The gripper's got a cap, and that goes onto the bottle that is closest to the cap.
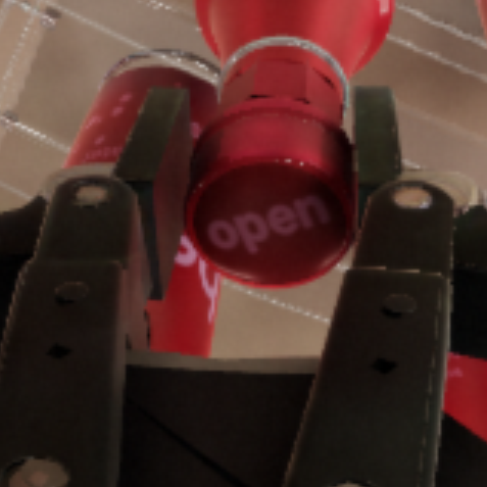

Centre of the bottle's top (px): [276, 148]
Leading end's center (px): [274, 170]
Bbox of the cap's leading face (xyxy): [191, 97, 357, 236]
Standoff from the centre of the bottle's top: 5.7 mm
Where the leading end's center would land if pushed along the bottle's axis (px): [276, 151]

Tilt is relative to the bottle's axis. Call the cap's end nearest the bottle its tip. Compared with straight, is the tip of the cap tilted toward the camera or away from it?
The tip is tilted 5° away from the camera.

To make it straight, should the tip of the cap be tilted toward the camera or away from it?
The tip should be tilted 5° toward the camera.

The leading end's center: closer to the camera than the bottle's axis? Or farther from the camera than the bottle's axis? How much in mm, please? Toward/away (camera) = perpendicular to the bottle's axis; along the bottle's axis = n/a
0.6 mm farther
